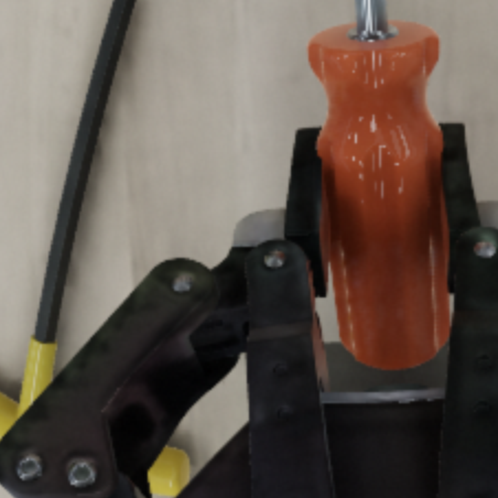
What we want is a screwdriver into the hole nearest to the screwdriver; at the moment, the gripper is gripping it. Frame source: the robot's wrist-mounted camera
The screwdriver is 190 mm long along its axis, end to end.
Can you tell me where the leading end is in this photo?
(395, 342)

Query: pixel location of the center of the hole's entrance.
(397, 421)

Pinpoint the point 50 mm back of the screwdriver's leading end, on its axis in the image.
(382, 178)

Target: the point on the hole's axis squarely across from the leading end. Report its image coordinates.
(393, 392)

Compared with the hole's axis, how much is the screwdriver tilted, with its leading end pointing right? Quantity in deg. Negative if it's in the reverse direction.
-1

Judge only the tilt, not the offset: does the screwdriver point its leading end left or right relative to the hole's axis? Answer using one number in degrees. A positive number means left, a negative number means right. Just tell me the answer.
1

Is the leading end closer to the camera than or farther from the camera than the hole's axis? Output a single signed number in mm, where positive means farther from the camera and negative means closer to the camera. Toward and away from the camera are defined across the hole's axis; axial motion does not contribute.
20.0

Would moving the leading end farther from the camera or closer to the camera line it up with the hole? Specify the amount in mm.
Closer, 20.0 mm
